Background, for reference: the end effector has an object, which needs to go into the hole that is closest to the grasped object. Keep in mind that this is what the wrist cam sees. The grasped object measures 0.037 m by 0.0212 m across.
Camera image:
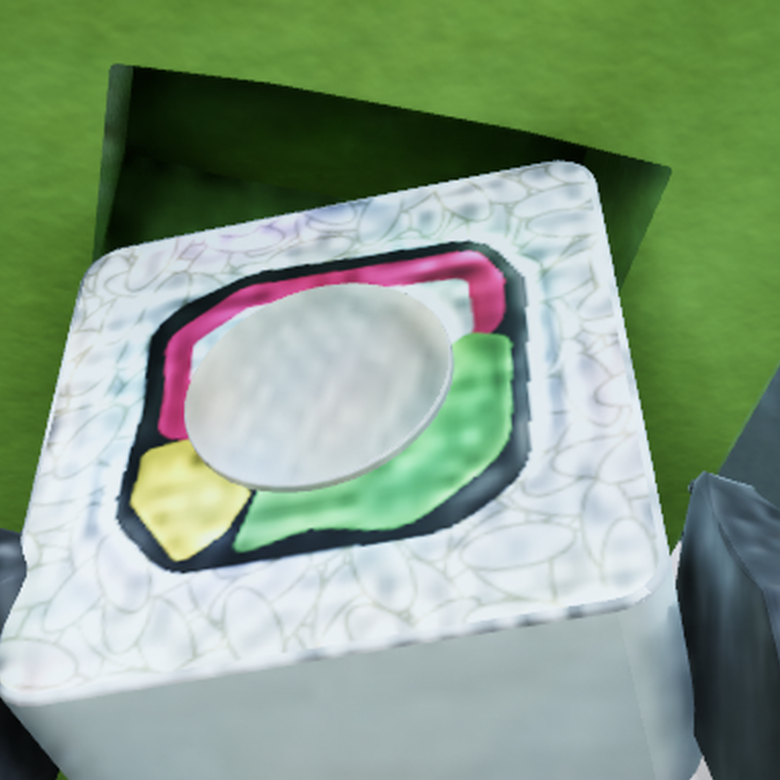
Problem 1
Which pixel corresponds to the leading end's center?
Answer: (367, 304)
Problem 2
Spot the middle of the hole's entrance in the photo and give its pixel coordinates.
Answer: (370, 240)
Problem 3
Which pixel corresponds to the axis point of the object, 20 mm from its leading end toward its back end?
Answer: (367, 509)
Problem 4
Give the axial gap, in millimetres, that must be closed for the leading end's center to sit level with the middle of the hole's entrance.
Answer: 1.9 mm
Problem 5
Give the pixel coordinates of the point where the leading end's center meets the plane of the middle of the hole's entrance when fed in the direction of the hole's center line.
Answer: (368, 287)
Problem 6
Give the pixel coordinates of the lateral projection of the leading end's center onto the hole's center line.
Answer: (370, 257)
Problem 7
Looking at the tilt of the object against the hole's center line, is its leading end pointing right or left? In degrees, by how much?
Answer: left, 1 deg
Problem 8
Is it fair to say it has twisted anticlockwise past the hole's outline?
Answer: Yes
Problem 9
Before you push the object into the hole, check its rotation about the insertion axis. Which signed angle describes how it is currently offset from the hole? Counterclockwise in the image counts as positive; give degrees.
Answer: +26°
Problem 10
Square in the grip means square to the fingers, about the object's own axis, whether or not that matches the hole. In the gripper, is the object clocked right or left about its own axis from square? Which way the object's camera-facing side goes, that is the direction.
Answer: left
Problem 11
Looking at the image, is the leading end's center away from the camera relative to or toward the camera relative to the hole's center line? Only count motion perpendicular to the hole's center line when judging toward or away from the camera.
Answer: away
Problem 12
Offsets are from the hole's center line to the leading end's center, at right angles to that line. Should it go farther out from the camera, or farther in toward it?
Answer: Farther in toward the camera, 4.6 mm.
